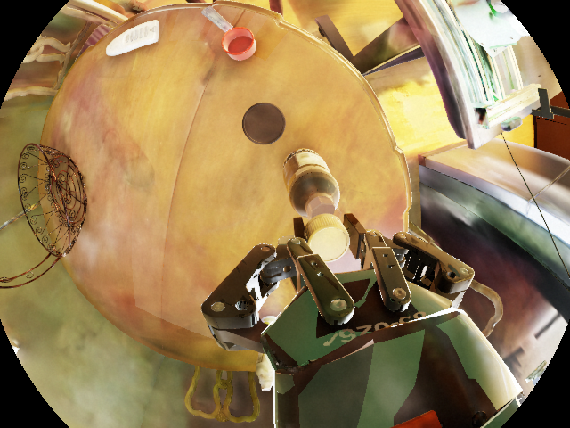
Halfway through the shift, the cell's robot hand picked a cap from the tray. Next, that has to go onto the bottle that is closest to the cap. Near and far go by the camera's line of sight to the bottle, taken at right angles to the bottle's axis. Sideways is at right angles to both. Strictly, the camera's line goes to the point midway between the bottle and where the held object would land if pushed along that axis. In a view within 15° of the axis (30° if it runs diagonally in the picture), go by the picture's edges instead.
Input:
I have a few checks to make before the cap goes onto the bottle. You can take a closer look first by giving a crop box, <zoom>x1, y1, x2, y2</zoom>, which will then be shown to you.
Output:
<zoom>290, 160, 390, 260</zoom>
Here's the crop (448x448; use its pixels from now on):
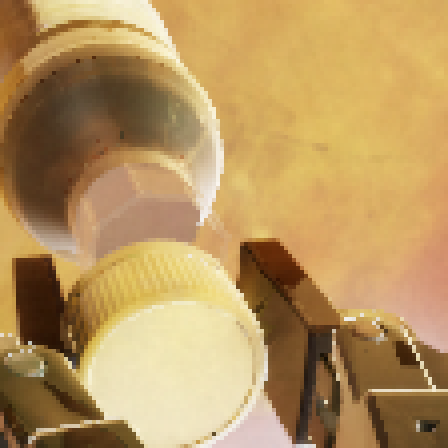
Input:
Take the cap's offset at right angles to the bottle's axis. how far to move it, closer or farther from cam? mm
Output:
closer, 7.6 mm
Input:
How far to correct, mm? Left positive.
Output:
-5.7 mm
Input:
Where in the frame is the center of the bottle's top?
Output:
(158, 258)
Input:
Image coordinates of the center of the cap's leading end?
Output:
(150, 325)
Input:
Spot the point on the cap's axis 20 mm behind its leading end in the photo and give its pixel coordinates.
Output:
(174, 383)
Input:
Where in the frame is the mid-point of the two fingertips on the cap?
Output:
(143, 296)
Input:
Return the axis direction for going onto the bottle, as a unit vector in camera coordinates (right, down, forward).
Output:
[-0.02, -0.41, 0.91]
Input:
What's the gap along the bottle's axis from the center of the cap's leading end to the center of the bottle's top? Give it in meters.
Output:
0.0082 m
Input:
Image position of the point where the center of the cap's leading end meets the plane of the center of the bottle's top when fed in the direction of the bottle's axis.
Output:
(142, 303)
